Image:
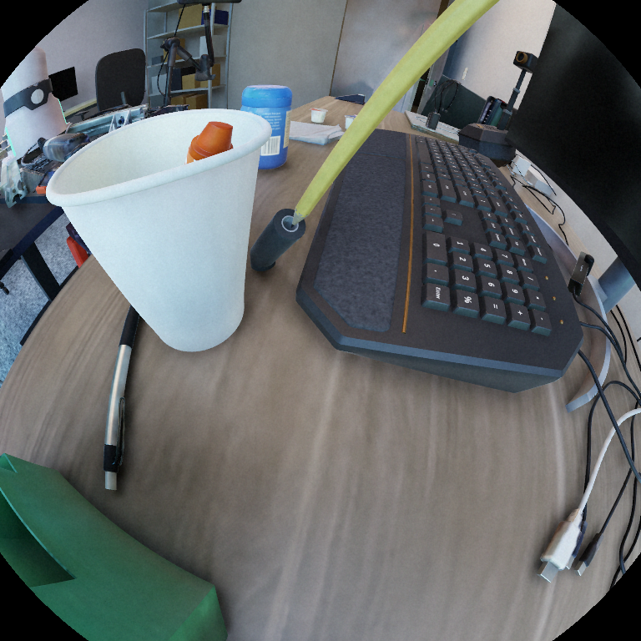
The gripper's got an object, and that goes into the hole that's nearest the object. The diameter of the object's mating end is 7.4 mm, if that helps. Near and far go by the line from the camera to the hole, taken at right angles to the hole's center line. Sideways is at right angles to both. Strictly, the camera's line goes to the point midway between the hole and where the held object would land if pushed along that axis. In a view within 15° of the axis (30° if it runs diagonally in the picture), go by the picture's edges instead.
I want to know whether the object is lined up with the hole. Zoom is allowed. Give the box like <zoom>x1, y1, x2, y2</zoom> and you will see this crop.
<zoom>250, 180, 350, 280</zoom>
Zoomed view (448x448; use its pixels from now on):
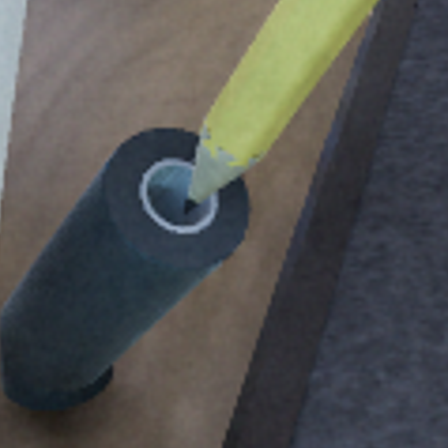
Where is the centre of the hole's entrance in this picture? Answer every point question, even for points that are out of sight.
(179, 195)
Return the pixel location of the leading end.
(185, 212)
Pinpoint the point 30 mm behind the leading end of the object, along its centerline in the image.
(285, 61)
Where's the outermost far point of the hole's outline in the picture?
(199, 174)
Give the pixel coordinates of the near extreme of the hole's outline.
(159, 217)
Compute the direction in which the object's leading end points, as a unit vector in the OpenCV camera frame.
[-0.41, 0.21, 0.89]
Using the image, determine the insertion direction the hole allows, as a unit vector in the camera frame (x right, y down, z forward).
[-0.47, 0.11, 0.88]
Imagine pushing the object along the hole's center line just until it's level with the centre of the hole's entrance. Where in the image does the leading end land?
(182, 215)
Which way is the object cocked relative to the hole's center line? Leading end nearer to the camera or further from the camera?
nearer
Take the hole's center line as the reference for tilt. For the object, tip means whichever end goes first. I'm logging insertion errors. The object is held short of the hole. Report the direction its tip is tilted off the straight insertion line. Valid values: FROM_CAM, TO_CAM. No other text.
TO_CAM
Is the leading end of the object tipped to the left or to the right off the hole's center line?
right
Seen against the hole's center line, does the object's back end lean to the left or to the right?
left
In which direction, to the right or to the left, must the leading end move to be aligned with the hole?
left
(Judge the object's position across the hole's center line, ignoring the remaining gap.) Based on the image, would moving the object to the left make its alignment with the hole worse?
No
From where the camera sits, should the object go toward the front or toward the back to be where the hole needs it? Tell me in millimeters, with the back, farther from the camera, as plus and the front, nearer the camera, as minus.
+1.8 mm
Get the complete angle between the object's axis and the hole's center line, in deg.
7 degrees
